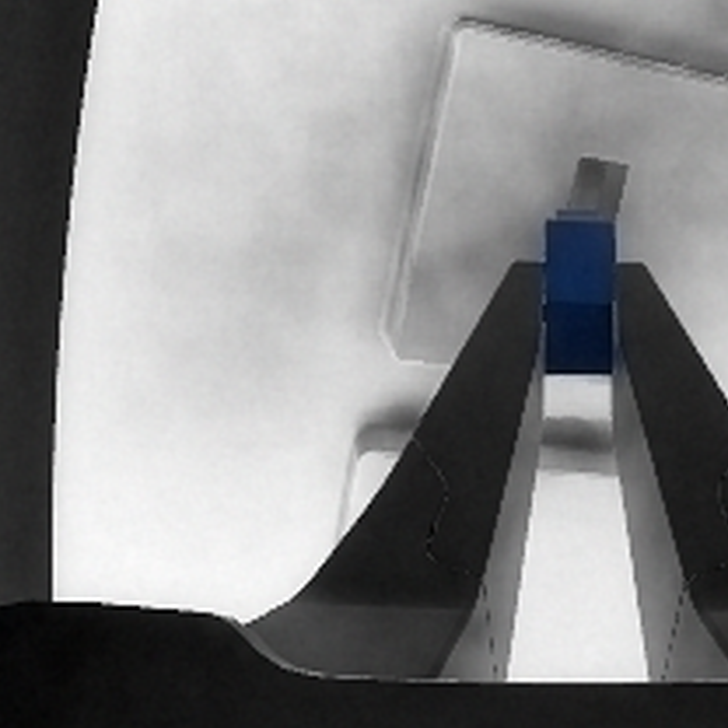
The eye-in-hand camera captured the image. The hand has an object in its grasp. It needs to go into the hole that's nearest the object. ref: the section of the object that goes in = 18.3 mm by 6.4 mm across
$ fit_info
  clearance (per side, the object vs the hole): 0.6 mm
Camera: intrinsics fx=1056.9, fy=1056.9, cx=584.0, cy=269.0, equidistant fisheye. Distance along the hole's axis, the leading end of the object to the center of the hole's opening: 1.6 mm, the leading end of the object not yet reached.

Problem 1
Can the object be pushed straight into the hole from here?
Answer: Not yet. Tilt the object's back end 13° to the right, pivoting on its leading end. Roll it 12° clockwise, as seen from its back end. Move the object 2.4 mm to the right and 6.3 mm toward the top of the picture. Then push it straight in.
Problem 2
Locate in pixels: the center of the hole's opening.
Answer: [589, 224]
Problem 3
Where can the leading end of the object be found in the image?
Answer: [576, 270]
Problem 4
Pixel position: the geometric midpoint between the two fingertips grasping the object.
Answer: [571, 288]
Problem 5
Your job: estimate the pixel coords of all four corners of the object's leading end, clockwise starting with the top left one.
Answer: [556, 209], [600, 210], [596, 329], [552, 328]
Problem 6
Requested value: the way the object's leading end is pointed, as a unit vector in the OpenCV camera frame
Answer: [-0.02, -0.32, 0.95]
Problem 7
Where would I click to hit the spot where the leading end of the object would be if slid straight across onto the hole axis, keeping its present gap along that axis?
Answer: [592, 227]
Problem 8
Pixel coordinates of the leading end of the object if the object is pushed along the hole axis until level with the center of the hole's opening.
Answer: [573, 266]
